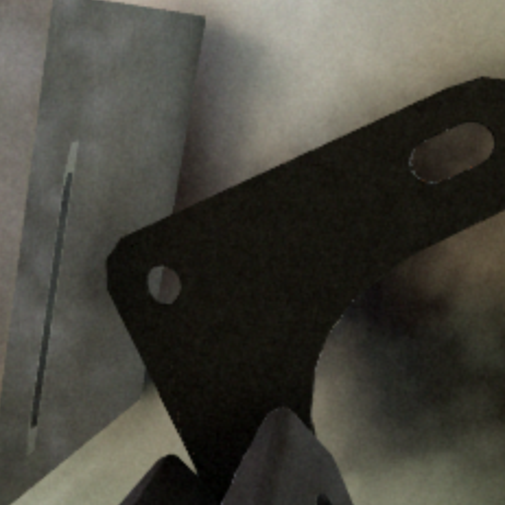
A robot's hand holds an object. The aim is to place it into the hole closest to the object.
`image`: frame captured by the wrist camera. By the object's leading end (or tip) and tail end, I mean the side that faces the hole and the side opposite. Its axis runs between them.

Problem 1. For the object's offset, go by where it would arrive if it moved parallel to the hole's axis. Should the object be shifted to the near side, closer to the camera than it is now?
Yes
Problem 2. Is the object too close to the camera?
No.
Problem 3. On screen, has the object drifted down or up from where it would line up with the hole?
Up
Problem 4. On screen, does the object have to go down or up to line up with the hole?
Down
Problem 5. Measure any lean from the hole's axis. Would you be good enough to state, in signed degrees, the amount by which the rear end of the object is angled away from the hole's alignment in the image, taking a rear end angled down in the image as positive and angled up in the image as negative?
+7°
